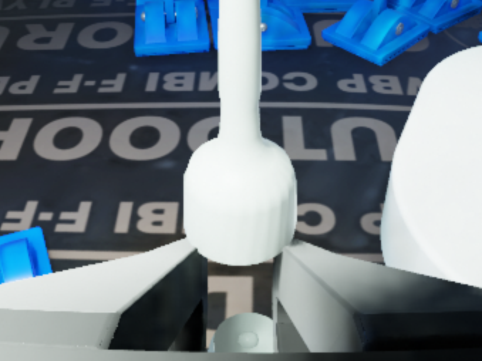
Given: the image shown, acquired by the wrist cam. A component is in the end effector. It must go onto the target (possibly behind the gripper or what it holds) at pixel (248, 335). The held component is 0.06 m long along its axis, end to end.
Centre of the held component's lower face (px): [239, 224]
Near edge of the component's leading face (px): [239, 266]
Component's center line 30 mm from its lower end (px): [239, 65]
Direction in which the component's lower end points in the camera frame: [0.01, 0.74, 0.68]
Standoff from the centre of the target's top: 28.0 mm
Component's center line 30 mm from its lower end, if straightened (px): [239, 65]
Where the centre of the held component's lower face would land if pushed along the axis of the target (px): [239, 326]
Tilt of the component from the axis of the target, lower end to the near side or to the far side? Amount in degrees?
0°
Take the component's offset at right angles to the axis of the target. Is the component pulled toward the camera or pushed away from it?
pushed
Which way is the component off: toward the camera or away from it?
Away from the camera, 2.0 mm.
